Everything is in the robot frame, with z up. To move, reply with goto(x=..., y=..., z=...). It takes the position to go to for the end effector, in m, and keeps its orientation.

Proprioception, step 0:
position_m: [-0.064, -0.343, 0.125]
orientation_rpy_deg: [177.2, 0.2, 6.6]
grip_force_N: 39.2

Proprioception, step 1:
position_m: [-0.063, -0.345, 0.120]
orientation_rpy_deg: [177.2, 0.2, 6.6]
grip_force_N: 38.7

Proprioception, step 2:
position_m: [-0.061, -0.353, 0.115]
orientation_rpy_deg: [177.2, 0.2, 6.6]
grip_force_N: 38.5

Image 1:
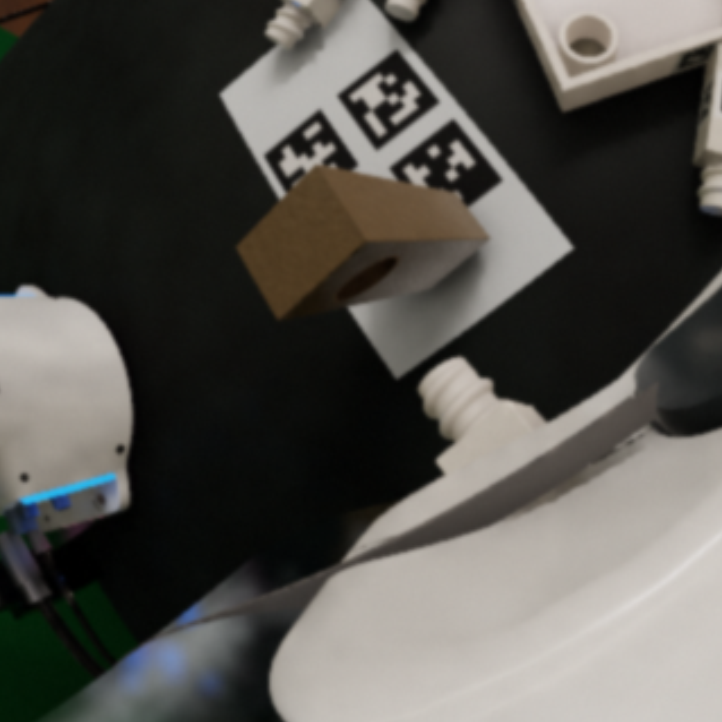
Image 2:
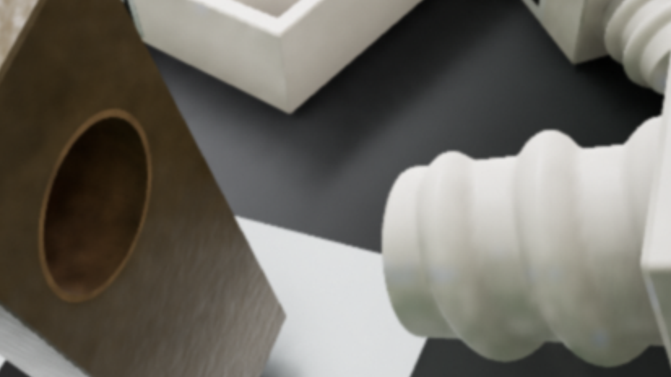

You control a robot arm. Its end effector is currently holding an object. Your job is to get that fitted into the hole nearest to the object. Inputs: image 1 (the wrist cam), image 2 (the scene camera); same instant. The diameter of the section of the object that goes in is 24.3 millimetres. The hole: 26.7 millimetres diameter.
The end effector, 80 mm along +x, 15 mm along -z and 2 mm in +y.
goto(x=0.019, y=-0.351, z=0.100)
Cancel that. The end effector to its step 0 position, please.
goto(x=-0.064, y=-0.343, z=0.125)
